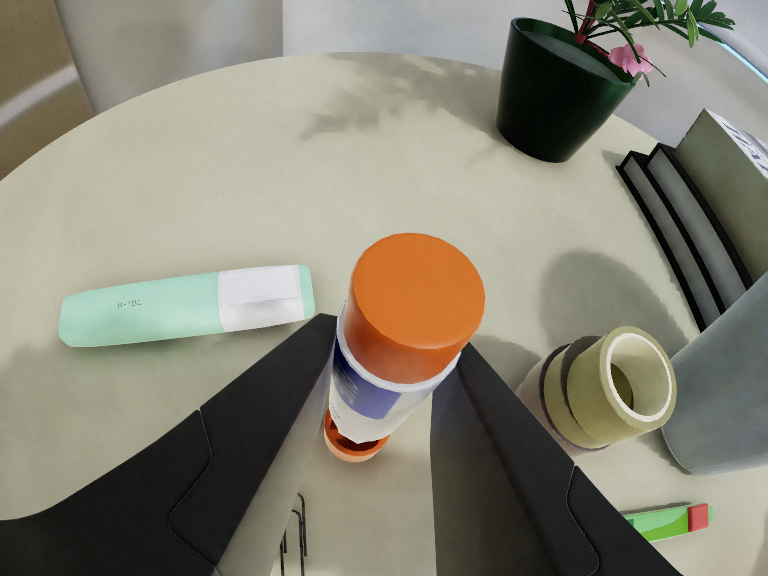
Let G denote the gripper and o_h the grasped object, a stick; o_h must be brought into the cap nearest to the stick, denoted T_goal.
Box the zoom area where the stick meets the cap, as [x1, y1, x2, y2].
[260, 330, 400, 470]
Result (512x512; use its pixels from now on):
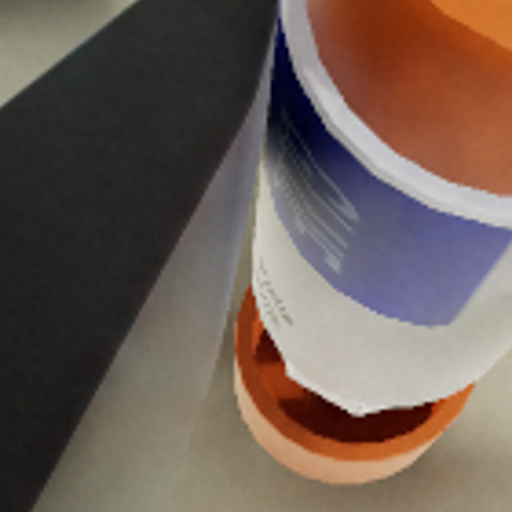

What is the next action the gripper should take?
Shift the stick 1.5 mm toward the bottom of the picture. Then guide it straight in.

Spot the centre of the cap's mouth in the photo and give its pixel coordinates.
(359, 341)

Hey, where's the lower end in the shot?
(368, 319)

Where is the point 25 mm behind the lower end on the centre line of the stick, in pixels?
(404, 242)

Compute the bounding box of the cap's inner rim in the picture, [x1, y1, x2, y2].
[252, 241, 464, 444]

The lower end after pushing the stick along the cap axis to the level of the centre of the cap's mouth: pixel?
(366, 325)
